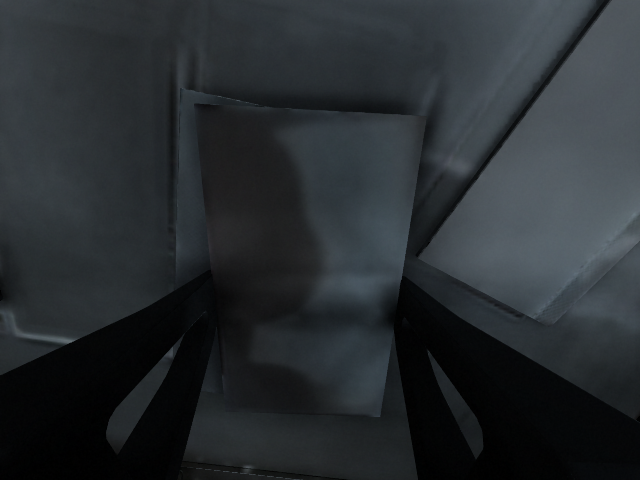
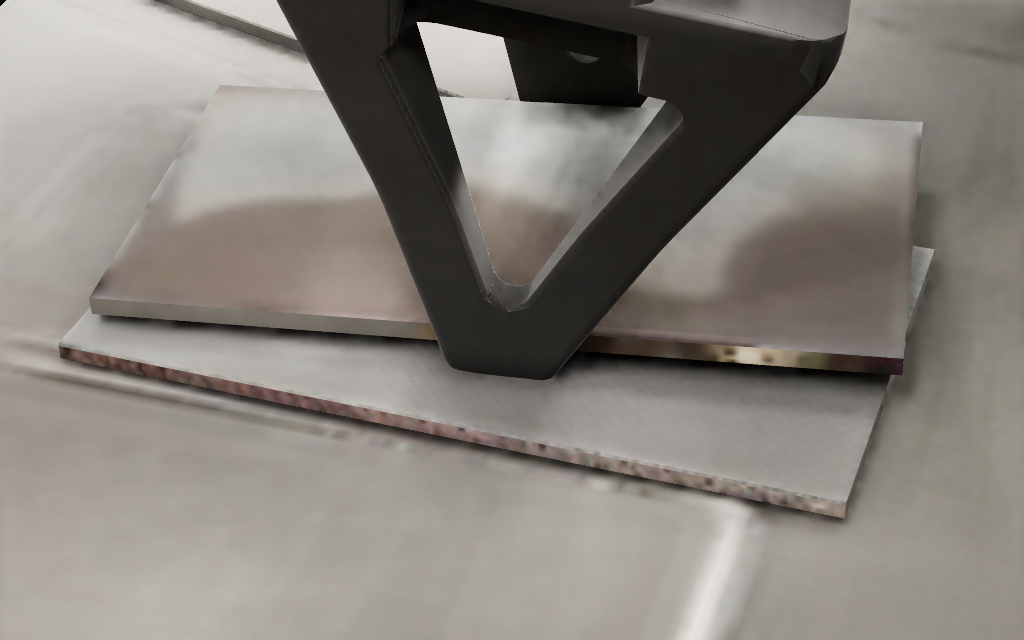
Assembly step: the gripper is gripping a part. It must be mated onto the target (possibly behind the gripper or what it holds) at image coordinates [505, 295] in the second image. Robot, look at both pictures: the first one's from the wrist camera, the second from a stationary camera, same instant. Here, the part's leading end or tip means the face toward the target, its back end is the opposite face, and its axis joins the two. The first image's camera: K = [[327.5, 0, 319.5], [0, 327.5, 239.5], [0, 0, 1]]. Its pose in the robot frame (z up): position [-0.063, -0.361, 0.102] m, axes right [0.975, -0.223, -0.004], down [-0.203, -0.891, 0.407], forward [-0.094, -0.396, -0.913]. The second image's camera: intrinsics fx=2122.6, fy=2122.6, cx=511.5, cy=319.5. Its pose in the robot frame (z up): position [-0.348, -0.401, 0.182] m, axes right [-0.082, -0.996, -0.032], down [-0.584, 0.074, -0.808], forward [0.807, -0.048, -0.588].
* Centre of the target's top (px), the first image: x=262, y=282
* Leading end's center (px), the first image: x=307, y=289
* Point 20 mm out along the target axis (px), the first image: x=251, y=318
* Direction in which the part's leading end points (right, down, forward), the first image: [0.00, -0.40, 0.92]
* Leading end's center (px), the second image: x=526, y=221
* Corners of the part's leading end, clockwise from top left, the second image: x=220, y=97, x=921, y=137, x=907, y=375, x=92, y=314
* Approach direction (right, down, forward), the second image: [0.03, 0.81, 0.59]
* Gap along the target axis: 3 mm
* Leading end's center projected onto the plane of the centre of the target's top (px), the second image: x=526, y=235
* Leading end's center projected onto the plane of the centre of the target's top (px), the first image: x=307, y=285
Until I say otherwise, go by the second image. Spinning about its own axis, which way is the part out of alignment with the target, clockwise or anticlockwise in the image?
It's out anticlockwise.
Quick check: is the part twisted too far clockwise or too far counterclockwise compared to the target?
counterclockwise
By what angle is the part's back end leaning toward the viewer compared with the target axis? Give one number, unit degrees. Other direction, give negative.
0
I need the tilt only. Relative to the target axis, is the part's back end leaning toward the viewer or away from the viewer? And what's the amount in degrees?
0°
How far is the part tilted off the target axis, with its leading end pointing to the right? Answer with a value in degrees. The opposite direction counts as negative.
1
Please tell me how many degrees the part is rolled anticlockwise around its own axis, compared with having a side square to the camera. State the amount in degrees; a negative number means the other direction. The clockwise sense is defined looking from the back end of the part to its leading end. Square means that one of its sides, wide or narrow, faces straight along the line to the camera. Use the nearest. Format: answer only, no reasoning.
-12
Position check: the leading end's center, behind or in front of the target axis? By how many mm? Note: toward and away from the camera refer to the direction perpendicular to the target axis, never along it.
Behind, 15 mm
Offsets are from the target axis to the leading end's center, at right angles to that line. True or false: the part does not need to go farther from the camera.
True
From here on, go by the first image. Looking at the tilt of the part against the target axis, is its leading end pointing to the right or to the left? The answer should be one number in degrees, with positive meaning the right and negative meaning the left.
0
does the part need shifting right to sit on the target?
no
